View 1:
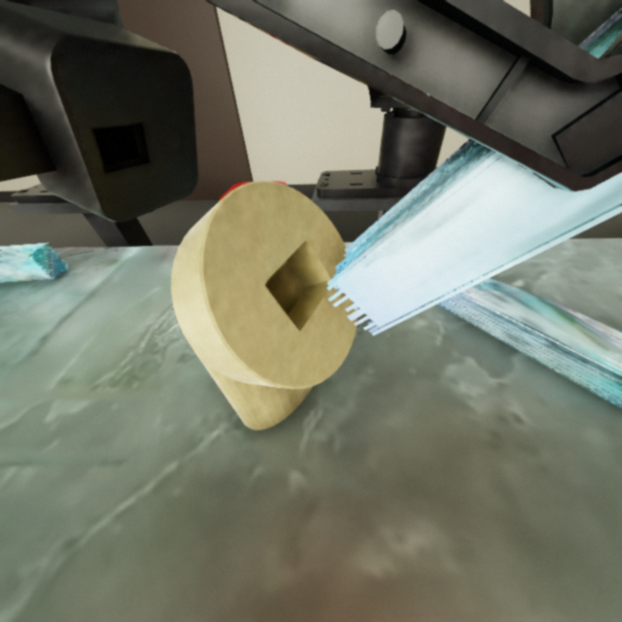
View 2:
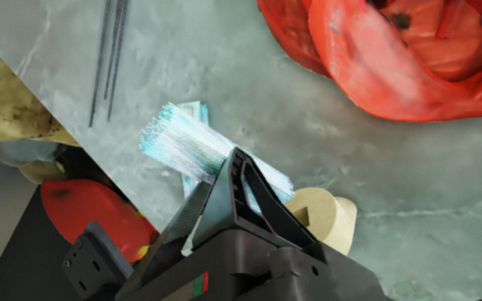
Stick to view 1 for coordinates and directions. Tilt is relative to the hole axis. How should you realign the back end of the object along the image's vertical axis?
Tilt it down

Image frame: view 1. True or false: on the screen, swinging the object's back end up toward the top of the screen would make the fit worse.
True

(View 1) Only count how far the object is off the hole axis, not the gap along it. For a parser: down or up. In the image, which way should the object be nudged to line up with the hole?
up

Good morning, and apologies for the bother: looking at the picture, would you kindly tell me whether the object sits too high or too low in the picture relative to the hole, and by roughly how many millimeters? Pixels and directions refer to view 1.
Too low, by 5.6 mm
